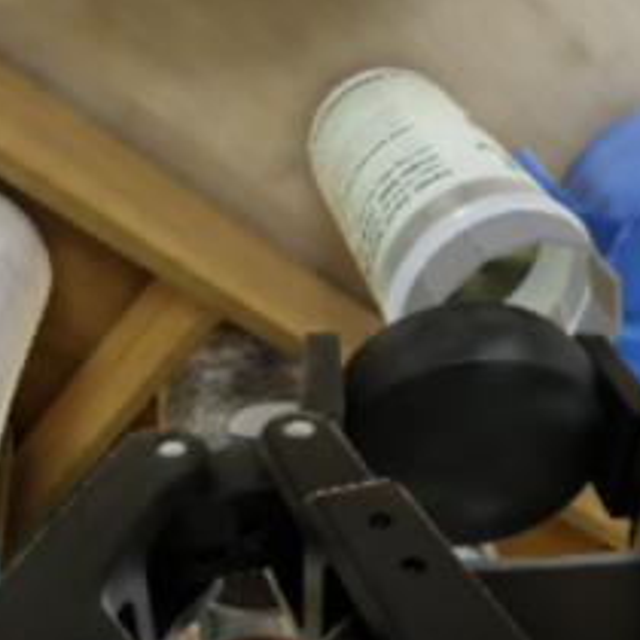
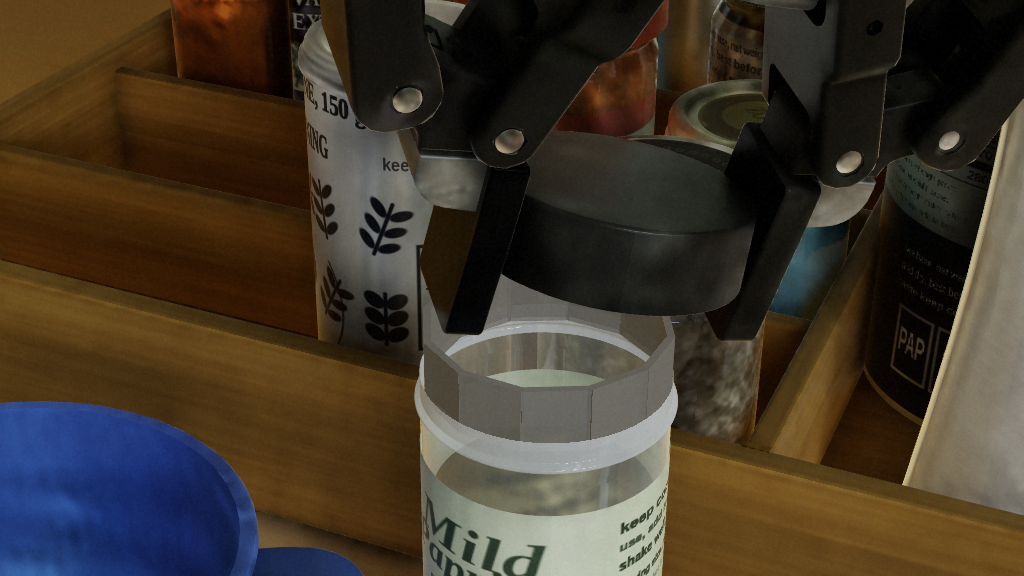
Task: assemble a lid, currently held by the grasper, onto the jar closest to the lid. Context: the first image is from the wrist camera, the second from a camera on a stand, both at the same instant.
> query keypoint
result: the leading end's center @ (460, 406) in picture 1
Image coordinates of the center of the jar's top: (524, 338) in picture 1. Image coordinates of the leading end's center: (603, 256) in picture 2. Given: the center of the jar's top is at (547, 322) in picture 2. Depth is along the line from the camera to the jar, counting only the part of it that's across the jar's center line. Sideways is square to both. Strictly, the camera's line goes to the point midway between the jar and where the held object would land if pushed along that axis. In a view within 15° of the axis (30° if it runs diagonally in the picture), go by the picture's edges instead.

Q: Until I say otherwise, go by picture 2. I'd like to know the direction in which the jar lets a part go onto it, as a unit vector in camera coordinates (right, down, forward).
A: [-0.01, 0.86, 0.50]
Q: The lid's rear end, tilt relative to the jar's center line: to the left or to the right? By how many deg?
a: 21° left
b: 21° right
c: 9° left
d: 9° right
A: d
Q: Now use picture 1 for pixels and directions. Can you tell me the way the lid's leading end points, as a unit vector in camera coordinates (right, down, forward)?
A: [-0.01, -0.58, 0.82]
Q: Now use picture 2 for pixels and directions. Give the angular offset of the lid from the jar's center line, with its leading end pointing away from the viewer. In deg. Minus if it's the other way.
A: -8
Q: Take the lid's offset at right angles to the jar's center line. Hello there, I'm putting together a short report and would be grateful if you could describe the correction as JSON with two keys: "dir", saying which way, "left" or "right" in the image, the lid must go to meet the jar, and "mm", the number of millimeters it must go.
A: {"dir": "left", "mm": 9.7}
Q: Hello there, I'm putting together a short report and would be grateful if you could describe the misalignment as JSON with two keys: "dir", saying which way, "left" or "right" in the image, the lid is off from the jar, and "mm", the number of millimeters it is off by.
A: {"dir": "right", "mm": 9.7}
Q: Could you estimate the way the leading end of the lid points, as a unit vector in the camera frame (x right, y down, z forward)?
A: [-0.17, 0.91, 0.38]
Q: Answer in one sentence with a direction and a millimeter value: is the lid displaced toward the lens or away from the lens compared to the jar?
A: It is displaced 14.9 mm away from the lens.
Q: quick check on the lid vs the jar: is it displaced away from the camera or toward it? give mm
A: away from the camera, 14.9 mm
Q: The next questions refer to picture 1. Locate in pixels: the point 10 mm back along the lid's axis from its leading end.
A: (467, 443)
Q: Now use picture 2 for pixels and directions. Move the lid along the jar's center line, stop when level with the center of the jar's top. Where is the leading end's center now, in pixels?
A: (602, 281)
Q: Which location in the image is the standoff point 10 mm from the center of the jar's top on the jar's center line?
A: (548, 273)
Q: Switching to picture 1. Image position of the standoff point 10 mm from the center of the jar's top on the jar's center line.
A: (545, 367)
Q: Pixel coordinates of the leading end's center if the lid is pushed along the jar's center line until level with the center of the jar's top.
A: (451, 389)
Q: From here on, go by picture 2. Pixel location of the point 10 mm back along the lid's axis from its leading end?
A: (614, 205)
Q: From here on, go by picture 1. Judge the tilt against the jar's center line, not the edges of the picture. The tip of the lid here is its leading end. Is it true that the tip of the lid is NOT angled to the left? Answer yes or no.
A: yes
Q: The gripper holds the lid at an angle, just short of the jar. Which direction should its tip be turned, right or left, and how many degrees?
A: Left, 12 degrees
